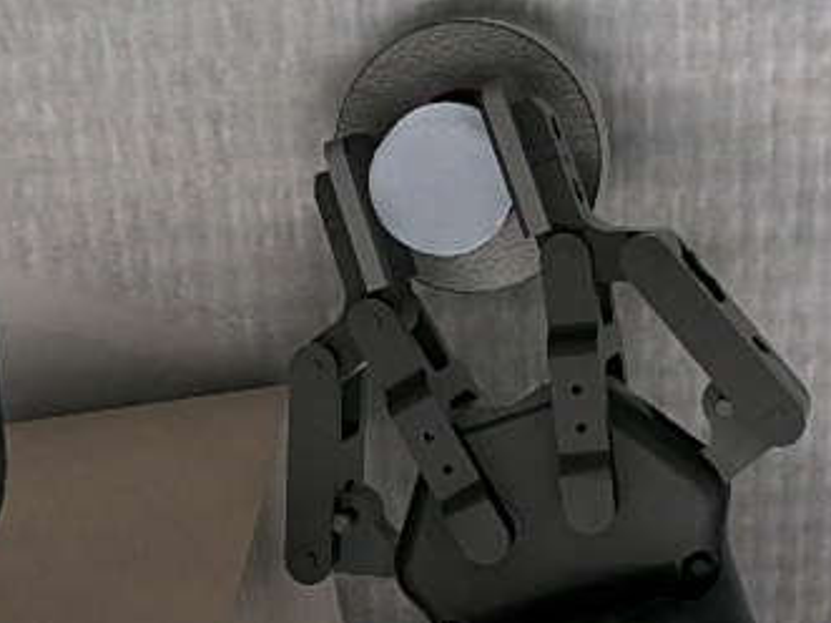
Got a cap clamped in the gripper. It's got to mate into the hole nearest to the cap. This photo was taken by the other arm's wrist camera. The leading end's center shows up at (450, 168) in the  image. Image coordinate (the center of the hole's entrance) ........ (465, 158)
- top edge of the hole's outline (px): (464, 88)
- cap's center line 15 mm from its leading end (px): (440, 186)
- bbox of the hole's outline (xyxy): [397, 89, 533, 227]
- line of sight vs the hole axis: 15 degrees
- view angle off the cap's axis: 20 degrees

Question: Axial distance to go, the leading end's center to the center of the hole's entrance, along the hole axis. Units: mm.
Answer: Can't tell exactly when looking along the axis: about 0 to 35 mm. A side view would help.
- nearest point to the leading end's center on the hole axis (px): (452, 165)
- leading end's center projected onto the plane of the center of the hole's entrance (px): (464, 161)

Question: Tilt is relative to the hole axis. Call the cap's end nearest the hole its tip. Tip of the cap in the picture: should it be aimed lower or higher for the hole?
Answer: lower

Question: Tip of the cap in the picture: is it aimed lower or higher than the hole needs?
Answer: higher

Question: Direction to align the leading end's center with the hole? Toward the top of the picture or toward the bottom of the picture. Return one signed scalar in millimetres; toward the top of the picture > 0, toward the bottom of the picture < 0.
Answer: +1

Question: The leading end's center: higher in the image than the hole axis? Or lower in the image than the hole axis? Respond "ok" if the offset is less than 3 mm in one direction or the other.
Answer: ok
